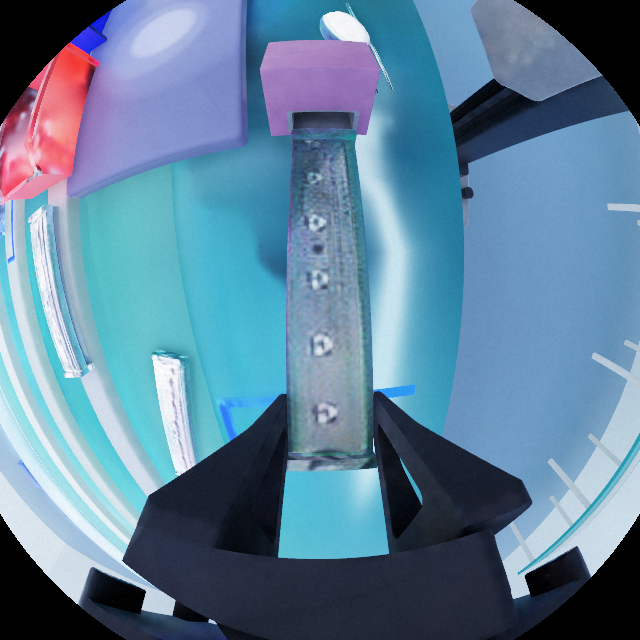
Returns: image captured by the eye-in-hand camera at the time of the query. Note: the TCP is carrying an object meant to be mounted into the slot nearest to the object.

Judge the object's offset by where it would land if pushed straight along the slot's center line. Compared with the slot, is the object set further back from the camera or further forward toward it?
Further forward

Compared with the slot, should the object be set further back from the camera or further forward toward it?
Further back
